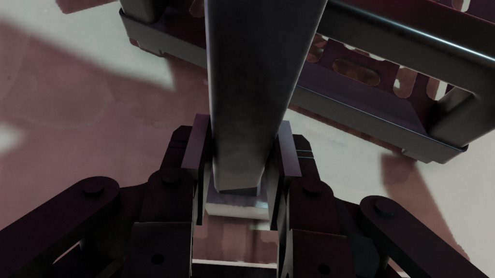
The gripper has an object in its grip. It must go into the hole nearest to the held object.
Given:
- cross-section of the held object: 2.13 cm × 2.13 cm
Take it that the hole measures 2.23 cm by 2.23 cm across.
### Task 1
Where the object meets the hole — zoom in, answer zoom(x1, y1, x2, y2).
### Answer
zoom(150, 60, 290, 200)
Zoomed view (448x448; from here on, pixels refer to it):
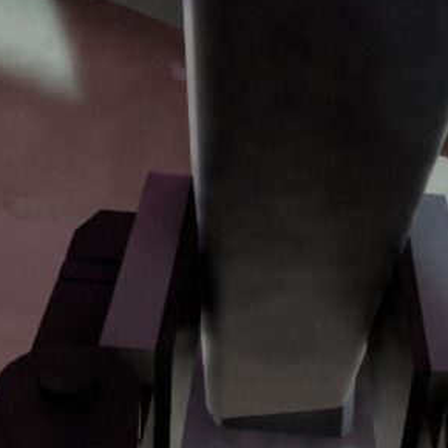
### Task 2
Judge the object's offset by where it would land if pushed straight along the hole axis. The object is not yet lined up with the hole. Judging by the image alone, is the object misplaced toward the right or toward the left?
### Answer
Toward the left
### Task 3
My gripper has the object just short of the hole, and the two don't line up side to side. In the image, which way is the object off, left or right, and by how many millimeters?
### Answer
Left, 3 mm
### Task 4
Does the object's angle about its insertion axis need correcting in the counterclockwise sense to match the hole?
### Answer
No.
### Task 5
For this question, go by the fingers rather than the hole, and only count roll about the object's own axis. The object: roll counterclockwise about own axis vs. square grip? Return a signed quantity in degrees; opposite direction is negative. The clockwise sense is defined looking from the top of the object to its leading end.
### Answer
9
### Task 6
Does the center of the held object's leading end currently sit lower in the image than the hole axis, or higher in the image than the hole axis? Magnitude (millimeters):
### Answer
0 mm
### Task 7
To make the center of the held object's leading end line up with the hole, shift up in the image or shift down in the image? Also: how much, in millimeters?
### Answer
0 mm
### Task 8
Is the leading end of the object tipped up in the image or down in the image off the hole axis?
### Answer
down
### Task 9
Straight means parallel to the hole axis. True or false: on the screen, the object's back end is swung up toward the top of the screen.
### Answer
True
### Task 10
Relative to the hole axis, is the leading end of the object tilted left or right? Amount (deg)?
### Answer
left, 2 degrees
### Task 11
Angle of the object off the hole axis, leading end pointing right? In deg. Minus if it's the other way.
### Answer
-2
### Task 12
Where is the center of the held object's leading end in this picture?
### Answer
(272, 346)
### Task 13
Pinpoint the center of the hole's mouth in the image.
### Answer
(287, 363)
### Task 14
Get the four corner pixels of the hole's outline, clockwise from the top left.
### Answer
(225, 291), (360, 303), (351, 439), (210, 426)
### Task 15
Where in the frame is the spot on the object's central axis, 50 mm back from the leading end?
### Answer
(290, 209)
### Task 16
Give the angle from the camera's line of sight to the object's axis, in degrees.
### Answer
18 degrees
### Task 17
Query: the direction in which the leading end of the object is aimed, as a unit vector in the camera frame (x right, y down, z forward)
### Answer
[-0.07, 0.38, 0.92]
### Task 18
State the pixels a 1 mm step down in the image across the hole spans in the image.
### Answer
6.1
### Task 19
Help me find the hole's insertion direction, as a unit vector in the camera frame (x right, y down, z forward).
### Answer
[-0.04, 0.31, 0.95]
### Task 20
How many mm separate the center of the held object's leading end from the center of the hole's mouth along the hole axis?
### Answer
Hard to tell when looking along the axis: probably 4 to 24 mm. A look from the side would help.
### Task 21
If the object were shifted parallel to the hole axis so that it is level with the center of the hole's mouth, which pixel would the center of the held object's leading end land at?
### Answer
(271, 361)
